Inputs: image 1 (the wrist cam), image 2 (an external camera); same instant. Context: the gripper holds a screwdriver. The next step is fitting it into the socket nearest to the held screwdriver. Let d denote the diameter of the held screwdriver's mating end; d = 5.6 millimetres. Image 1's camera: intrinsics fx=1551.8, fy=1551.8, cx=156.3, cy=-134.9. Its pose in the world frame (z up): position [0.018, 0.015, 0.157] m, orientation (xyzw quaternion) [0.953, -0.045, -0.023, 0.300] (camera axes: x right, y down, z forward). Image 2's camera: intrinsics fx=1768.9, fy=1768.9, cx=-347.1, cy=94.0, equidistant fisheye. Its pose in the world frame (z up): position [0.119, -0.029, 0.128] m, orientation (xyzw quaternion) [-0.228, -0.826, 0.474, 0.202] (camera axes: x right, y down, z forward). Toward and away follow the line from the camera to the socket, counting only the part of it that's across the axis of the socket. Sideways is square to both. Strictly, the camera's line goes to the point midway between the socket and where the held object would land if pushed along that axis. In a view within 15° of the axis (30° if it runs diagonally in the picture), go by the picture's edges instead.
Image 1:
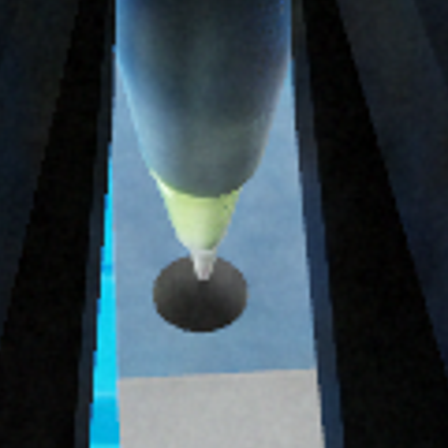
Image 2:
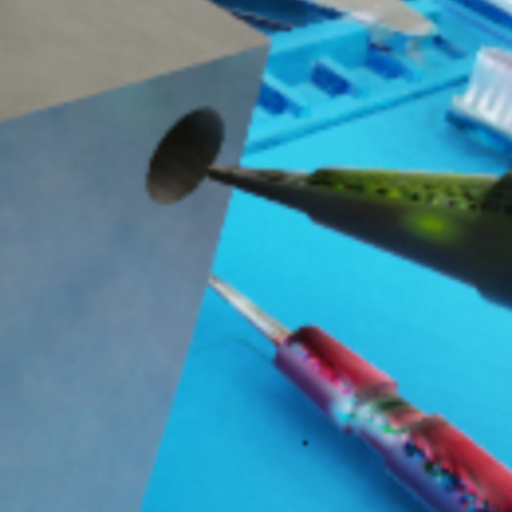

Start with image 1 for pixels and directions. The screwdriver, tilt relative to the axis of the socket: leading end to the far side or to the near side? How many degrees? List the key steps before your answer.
If it were straight, the screwdriver would be seen about 40° from end-on
It's seen about 21° from end-on
Its back end leans 40 - 21 = 19° to the near side, so its leading end points to the far side
Answer: far side, 19 deg

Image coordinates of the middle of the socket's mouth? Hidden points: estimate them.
(200, 292)

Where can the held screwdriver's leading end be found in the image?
(203, 273)

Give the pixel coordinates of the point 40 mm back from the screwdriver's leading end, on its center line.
(201, 60)

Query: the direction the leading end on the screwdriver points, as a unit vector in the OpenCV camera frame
[0.03, 0.58, 0.81]

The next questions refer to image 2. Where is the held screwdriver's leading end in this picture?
(211, 171)

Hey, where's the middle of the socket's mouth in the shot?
(185, 156)

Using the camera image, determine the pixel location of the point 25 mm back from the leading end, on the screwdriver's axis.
(471, 231)

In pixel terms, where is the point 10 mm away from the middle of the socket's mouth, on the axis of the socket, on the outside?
(274, 218)

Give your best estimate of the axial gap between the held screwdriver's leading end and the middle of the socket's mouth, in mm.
3.1 mm

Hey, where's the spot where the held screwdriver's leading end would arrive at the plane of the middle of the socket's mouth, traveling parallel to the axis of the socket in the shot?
(184, 153)

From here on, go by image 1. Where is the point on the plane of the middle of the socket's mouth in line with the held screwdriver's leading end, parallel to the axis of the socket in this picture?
(203, 296)
